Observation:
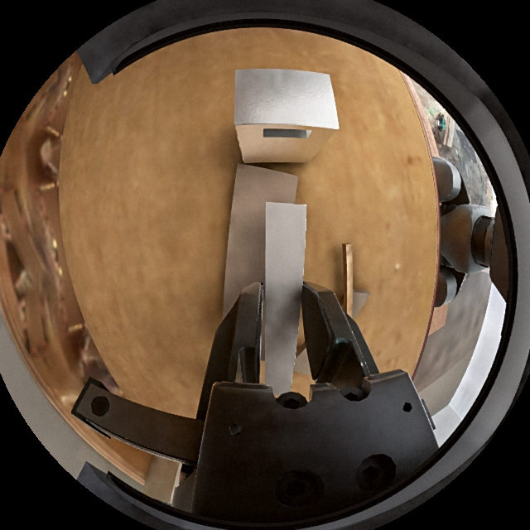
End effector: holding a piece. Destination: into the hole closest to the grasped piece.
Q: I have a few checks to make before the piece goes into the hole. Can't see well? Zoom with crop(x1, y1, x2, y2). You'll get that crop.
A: crop(80, 70, 390, 380)
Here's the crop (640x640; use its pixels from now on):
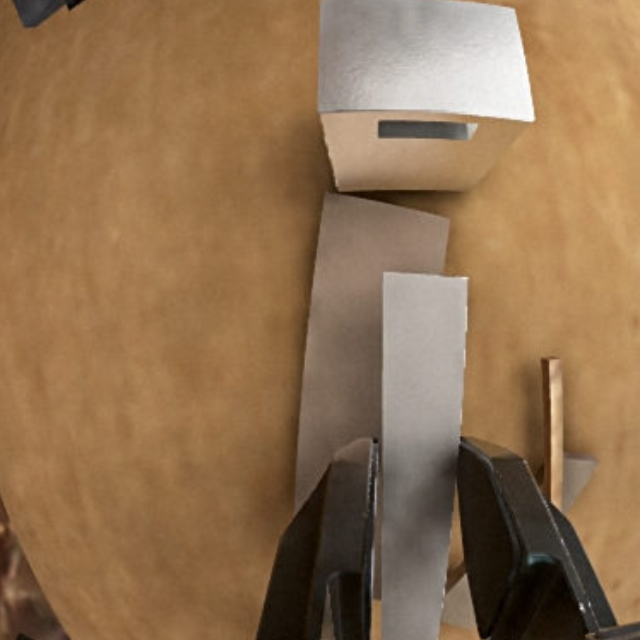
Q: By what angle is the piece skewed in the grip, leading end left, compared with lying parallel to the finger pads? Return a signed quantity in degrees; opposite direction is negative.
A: -1
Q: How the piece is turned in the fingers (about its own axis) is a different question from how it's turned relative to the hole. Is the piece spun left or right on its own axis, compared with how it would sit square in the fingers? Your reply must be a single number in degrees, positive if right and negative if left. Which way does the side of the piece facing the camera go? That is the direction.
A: -8
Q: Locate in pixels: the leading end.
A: (426, 274)
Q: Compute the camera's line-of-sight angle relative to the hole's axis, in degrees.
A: 64°
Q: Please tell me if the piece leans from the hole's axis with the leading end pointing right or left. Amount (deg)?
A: Right, 3°
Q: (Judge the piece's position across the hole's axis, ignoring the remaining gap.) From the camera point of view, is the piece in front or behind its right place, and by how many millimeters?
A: Behind, 9.7 mm
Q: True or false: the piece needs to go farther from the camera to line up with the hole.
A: False
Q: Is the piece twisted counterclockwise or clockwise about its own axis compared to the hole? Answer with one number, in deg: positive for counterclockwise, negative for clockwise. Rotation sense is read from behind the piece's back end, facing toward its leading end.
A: 11
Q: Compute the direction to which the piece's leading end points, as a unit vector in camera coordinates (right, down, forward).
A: [0.02, -0.97, -0.23]
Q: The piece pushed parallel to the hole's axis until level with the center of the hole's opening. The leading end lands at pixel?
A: (420, 146)
